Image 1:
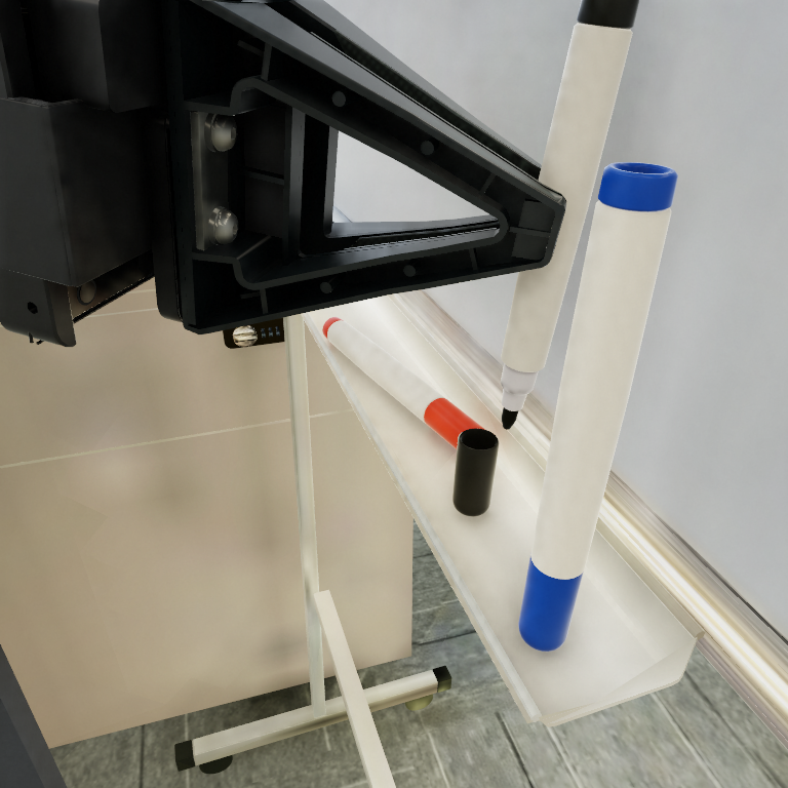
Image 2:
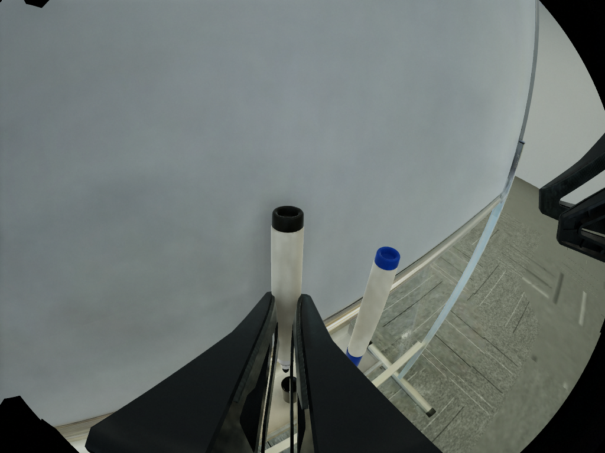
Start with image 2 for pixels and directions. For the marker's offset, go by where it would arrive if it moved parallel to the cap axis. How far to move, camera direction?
7 mm toward the camera.
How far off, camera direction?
7 mm too far from the camera.
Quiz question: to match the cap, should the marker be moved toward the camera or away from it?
Toward it
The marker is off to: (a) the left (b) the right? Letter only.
a
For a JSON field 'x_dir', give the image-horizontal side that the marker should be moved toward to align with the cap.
right
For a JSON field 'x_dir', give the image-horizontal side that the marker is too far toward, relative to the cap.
left
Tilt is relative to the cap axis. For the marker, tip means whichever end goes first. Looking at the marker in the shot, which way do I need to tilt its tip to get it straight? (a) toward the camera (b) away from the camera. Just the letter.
b
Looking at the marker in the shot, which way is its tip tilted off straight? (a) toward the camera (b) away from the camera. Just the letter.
a
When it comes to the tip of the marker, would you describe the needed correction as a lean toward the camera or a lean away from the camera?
Away
